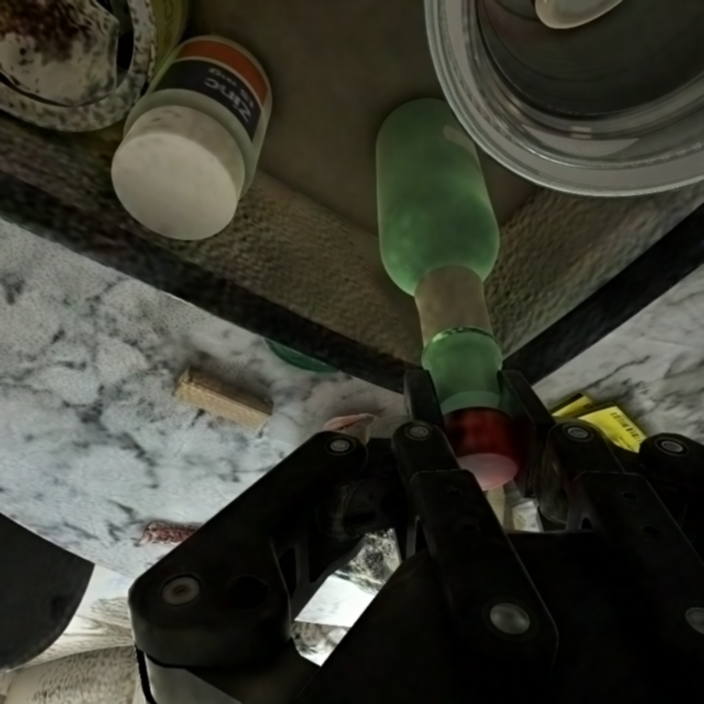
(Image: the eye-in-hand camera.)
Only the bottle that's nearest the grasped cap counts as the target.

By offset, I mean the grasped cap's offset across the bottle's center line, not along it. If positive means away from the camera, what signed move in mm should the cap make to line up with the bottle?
+8.8 mm
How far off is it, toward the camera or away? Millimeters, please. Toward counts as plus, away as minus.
+8.8 mm
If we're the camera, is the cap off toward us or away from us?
toward us
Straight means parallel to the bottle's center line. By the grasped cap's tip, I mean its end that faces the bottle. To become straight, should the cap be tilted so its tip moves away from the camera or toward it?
It should be tilted so its tip moves away from the camera.
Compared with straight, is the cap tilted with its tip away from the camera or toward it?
It's tilted with its tip toward the camera.
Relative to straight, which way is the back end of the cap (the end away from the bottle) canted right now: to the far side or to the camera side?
Far side
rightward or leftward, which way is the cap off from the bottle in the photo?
leftward
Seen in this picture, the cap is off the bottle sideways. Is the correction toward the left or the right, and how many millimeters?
Toward the right, 1.4 mm
